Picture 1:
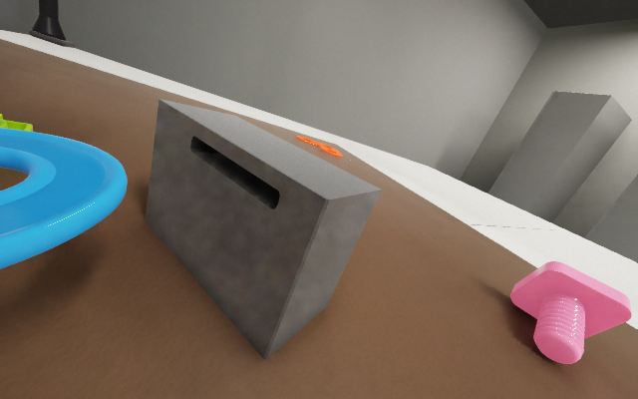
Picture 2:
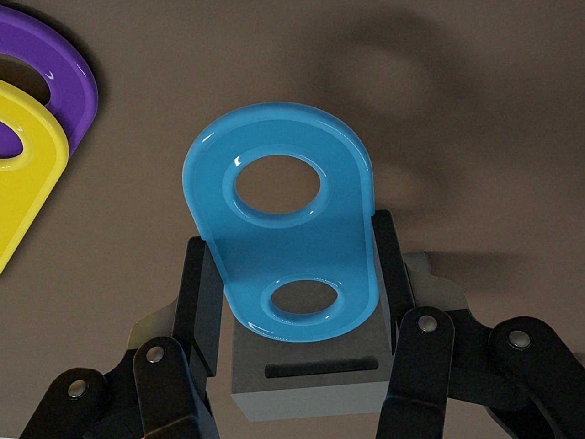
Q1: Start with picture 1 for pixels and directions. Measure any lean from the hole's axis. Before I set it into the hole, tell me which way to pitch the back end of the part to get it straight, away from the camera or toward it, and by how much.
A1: Toward the camera by 2°
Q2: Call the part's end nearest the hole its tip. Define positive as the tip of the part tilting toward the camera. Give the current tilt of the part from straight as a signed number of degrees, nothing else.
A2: 2
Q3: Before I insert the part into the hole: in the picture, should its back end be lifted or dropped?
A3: Lifted
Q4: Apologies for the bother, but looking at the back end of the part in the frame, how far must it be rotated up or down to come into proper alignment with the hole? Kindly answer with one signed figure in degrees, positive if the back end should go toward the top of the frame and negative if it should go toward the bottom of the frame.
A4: +7°
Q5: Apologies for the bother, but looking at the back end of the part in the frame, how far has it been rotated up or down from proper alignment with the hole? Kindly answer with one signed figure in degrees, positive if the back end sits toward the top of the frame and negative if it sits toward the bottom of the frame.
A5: -7°
